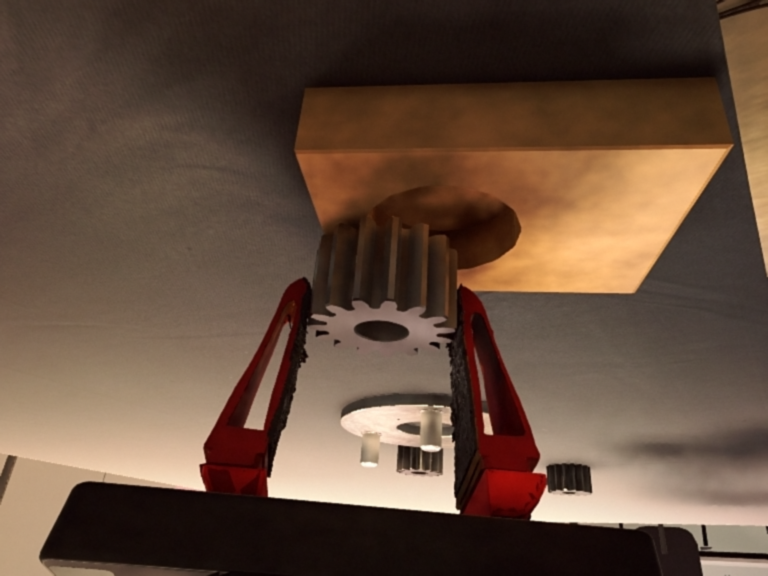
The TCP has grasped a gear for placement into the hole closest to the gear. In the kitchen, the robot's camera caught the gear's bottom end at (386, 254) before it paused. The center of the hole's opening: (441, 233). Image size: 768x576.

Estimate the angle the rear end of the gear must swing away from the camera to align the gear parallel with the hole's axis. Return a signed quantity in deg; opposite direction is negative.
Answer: 0
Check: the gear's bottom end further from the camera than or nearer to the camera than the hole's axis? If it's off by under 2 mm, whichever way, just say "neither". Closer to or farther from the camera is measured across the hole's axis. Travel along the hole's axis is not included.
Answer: further
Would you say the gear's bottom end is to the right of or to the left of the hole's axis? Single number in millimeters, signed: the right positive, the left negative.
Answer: -15.6
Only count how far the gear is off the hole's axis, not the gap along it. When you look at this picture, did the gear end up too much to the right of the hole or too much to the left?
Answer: left
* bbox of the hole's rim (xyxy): [363, 186, 520, 270]
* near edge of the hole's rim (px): (447, 185)
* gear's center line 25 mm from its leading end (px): (381, 330)
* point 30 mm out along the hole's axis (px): (438, 331)
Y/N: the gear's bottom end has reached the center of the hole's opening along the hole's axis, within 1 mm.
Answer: yes
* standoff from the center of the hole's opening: 0.6 mm
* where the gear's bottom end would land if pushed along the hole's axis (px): (387, 252)
